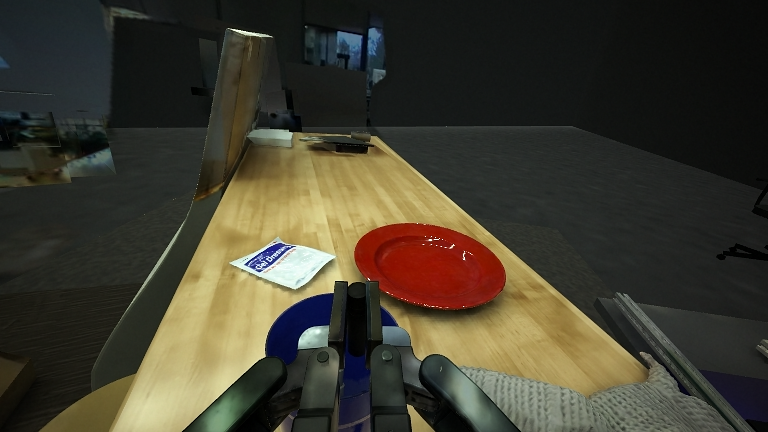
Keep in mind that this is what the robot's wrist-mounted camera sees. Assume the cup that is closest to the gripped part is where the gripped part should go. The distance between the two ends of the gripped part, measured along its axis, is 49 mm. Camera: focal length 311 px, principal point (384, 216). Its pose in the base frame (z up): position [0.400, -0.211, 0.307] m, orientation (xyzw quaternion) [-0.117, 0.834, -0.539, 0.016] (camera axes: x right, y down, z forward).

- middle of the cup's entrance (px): (336, 335)
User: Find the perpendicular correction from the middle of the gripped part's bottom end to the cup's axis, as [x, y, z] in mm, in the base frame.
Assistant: [18.5, -15.7, 0.0]
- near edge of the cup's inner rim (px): (329, 397)
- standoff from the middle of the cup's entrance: 12.3 mm
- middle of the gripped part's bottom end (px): (357, 347)
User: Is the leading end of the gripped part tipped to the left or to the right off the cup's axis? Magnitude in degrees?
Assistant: 3 deg right
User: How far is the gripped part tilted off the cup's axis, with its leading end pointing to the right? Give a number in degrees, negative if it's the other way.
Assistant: 3
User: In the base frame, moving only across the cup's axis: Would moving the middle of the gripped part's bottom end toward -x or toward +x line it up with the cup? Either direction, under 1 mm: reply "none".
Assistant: +x
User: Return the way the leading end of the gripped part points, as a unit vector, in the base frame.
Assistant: [-0.02, -0.16, -0.99]
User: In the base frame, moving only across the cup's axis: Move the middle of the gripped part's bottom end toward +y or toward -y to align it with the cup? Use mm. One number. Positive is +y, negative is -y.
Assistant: -15.7
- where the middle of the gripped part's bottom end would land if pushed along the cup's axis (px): (356, 362)
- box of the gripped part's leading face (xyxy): [347, 338, 368, 357]
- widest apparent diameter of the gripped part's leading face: 21 px
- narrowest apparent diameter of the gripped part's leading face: 18 px
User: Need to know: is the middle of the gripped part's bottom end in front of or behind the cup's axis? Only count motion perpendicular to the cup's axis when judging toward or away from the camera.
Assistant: in front
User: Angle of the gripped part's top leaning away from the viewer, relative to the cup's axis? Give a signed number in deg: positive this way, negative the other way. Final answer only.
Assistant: -9
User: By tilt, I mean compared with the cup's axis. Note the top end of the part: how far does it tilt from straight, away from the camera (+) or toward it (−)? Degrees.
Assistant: -9°
